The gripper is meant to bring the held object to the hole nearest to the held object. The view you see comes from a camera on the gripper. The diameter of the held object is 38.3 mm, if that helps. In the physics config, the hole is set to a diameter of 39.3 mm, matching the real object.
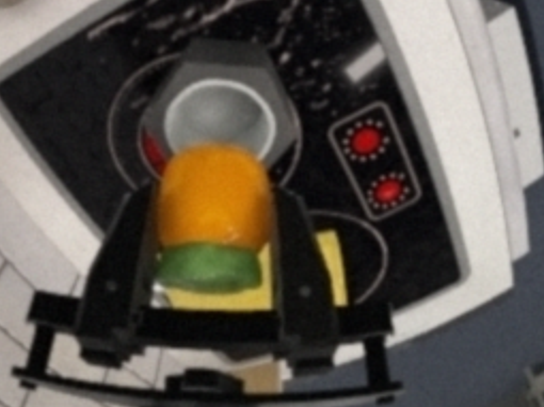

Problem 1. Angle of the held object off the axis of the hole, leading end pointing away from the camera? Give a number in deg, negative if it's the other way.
-30
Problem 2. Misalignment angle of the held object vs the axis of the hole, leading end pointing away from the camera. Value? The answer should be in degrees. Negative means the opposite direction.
-30
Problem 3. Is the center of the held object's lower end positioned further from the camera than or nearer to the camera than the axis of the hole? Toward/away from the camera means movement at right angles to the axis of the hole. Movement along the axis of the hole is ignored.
further
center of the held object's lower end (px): (217, 160)
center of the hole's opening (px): (219, 130)
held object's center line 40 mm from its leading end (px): (210, 269)
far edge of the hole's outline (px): (215, 170)
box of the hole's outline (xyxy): [170, 84, 270, 171]
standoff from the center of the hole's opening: 17.9 mm
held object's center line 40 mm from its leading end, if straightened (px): (209, 236)
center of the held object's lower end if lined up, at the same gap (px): (217, 153)
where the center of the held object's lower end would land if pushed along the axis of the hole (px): (219, 136)
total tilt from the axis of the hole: 30°
